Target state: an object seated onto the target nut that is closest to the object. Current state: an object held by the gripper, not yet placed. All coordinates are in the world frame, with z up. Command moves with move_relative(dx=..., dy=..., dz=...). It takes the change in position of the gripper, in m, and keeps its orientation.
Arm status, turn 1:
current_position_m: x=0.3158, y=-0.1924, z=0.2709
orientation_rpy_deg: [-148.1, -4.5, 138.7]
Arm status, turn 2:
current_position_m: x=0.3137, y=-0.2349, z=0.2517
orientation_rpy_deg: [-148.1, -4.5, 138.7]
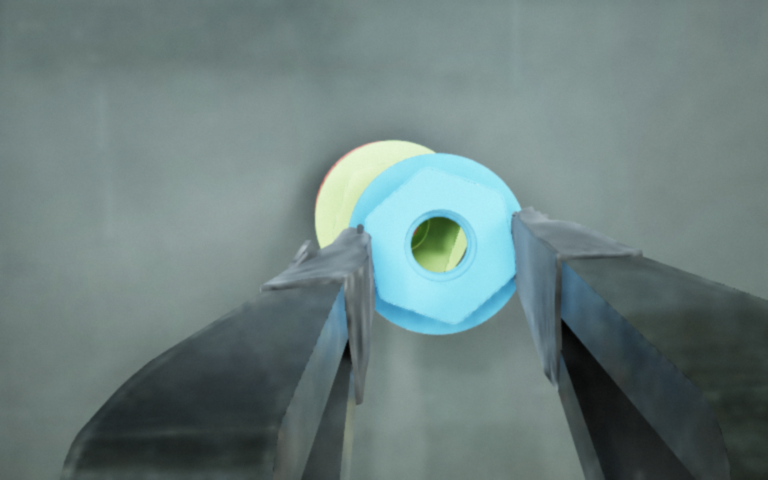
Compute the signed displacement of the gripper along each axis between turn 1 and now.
x=-0.0021, y=-0.0425, z=-0.0192

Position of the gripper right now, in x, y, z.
x=0.3137, y=-0.2349, z=0.2517

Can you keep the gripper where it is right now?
move_relative(dx=0.0000, dy=0.0000, dz=0.0000)
